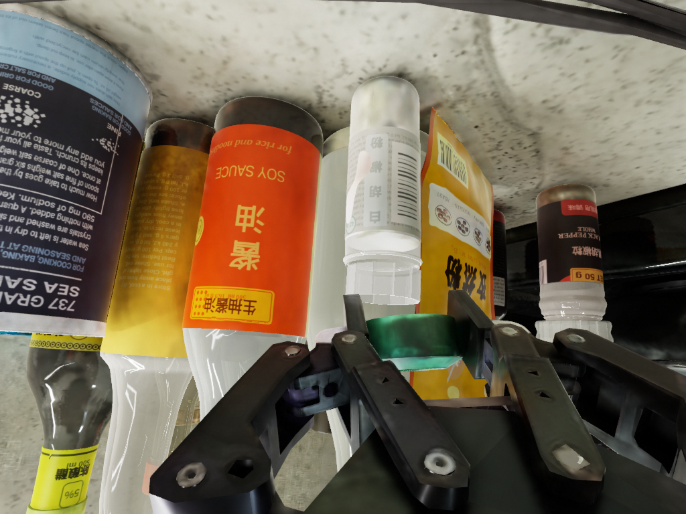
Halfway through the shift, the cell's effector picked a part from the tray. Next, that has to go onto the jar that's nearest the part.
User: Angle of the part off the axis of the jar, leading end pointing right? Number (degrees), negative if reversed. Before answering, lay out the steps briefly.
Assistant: Leading end at (406,322)
10 mm back along its center line: (408,346)
If it were straight, that would be at (405,346)
The difference has a component of 2.8 px right
At about 2.42 px/mm, that's 2.8 / 2.42 = 1.2 mm
Its rear end leans asin(1.2 / 10) = 7° that way, so its leading end points left
Answer: -7
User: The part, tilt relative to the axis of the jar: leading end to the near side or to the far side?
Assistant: Far side
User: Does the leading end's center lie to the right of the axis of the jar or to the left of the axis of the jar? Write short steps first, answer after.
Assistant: Leading end at (406,322), jar at (381,300)
Gap along the axis ≈ 11.1 mm
Pushed straight on, it lands at (406,296)
Its miss has a component of 24.7 px right
Scale that way ≈ 2.21 px/mm
Offset = 24.7 / 2.21 = 11.2 mm
Answer: Right
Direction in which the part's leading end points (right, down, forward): [-0.04, -0.95, 0.32]
